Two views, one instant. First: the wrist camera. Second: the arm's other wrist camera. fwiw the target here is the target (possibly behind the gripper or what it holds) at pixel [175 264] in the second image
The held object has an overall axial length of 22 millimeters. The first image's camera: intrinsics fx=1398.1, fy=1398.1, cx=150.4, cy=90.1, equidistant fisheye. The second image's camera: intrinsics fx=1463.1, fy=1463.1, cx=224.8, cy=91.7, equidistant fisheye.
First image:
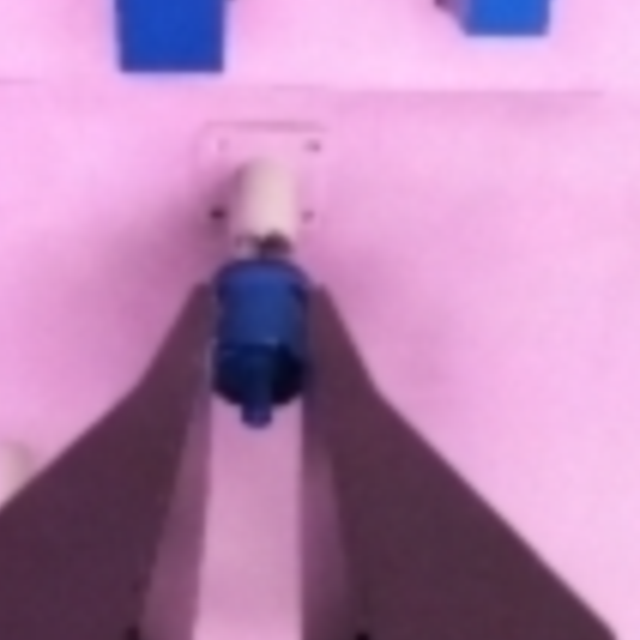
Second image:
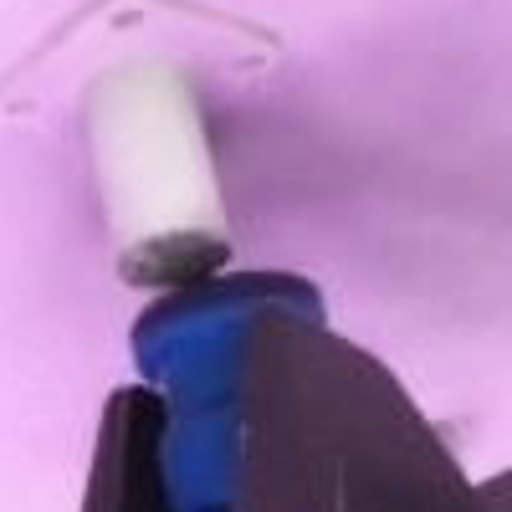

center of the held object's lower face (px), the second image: [224, 311]
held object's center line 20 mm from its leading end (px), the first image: [256, 409]

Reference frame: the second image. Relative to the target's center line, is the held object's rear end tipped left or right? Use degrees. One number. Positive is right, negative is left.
0
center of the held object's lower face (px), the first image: [260, 292]
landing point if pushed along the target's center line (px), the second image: [215, 273]
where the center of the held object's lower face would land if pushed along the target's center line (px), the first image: [261, 276]
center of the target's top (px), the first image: [262, 254]

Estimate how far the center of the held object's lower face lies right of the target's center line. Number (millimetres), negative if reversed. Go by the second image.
2.6

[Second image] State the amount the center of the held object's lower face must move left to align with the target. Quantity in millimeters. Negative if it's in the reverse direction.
2.6

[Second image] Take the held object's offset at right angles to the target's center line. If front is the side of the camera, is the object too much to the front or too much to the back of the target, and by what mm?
Too much to the back, 3.0 mm.

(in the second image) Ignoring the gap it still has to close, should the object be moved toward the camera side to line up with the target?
Yes
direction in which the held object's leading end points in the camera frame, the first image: [0.08, -0.59, 0.80]
